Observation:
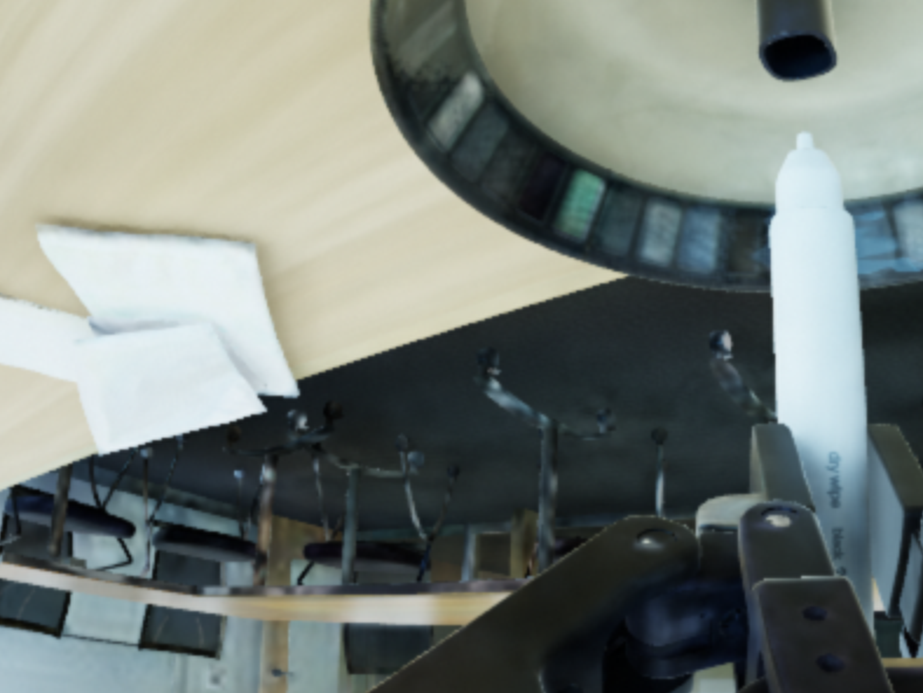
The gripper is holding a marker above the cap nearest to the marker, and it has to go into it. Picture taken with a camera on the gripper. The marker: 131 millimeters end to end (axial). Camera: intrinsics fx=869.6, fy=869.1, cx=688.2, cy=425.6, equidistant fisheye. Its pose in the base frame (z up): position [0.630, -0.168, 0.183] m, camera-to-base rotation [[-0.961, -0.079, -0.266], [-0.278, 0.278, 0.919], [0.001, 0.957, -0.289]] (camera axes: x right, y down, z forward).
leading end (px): (804, 134)
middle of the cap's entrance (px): (798, 56)
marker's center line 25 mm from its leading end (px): (811, 226)
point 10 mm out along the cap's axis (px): (801, 88)
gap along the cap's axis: 18.2 mm
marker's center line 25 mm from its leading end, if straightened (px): (811, 226)
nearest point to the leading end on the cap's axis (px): (803, 116)
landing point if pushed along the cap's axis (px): (799, 75)
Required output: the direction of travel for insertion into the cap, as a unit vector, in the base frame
[0.00, 0.00, -1.00]
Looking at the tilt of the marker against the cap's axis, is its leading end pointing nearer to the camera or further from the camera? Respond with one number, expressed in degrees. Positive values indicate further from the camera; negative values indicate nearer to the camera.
-1
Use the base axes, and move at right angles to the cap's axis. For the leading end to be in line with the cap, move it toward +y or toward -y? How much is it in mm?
6.4 mm -y
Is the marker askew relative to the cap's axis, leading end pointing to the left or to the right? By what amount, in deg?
0 degrees
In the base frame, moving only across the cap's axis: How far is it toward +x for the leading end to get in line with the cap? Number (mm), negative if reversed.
2.9
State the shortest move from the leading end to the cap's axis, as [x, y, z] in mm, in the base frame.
[2.9, -6.4, 0.0]
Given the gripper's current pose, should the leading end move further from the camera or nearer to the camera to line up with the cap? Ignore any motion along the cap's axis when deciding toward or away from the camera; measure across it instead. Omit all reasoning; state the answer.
nearer
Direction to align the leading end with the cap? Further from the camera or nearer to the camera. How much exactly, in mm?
7.0 mm nearer
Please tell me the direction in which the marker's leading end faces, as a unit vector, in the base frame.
[0.00, -0.01, -1.00]
